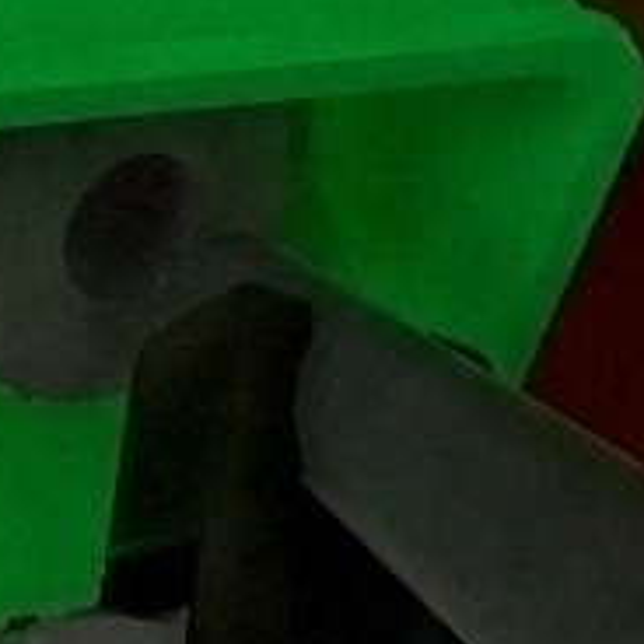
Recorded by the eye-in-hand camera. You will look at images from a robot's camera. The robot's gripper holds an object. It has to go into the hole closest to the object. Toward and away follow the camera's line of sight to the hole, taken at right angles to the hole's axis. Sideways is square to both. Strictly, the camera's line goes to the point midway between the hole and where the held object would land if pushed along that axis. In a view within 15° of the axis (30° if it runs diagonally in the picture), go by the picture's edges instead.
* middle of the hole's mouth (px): (134, 228)
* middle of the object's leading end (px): (223, 300)
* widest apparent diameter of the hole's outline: 162 px
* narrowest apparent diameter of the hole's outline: 115 px
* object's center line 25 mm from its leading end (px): (328, 382)
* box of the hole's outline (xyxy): [64, 152, 199, 301]
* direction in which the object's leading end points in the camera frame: [-0.37, -0.22, 0.90]
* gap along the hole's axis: 6.7 mm
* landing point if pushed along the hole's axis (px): (186, 271)

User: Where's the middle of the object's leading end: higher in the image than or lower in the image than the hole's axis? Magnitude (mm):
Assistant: 0.2 mm lower

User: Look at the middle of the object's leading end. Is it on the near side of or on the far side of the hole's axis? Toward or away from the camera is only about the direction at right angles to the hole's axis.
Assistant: far side

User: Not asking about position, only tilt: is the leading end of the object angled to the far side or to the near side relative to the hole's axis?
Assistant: far side
